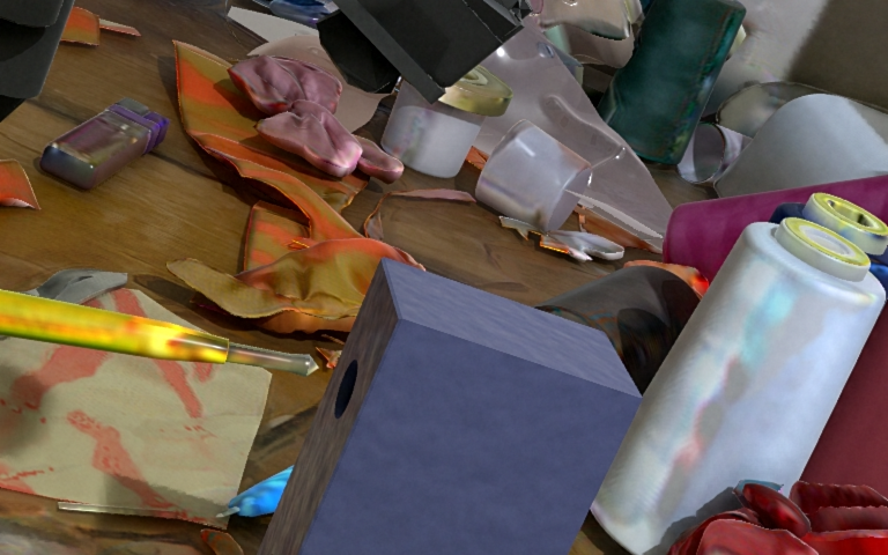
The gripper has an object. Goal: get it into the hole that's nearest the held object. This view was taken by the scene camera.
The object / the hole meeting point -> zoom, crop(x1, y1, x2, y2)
crop(180, 260, 390, 470)
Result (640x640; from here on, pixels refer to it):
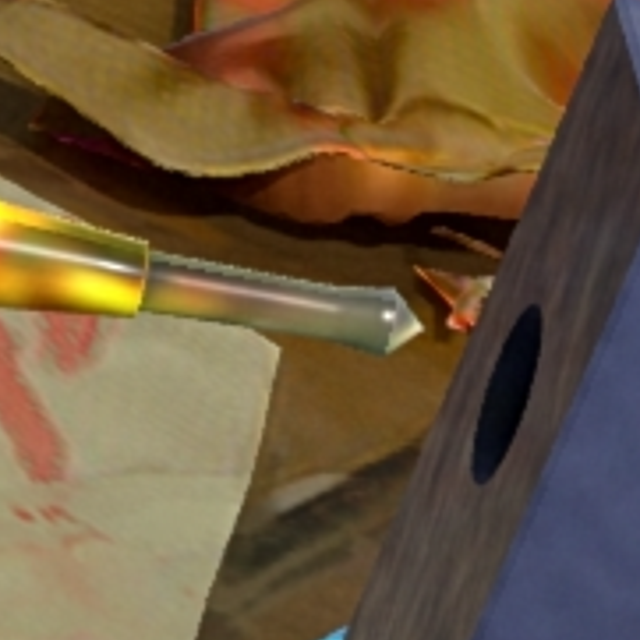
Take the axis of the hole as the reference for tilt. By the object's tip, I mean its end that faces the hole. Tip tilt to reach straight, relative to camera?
5° away from the camera.
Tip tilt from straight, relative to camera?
5° toward the camera.
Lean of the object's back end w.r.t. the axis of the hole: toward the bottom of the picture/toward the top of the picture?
down
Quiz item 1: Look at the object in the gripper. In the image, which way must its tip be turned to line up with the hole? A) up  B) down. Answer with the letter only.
B
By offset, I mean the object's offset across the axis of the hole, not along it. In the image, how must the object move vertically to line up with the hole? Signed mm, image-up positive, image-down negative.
-2 mm
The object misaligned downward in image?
No
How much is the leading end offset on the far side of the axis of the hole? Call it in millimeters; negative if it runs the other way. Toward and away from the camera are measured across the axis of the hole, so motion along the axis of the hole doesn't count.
-1
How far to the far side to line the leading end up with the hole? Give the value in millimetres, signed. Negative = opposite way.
+1
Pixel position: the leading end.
(423, 329)
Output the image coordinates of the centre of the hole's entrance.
(506, 394)
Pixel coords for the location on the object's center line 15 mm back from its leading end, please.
(194, 289)
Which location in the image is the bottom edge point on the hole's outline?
(477, 486)
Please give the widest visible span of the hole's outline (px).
193
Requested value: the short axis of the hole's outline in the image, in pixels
43
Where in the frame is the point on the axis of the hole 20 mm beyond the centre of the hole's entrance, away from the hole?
(217, 302)
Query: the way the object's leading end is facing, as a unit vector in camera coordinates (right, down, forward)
[0.97, 0.18, 0.18]
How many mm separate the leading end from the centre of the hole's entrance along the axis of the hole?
7 mm
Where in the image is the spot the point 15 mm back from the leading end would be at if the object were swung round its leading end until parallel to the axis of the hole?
(204, 259)
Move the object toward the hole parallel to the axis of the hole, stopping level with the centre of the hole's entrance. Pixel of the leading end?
(522, 361)
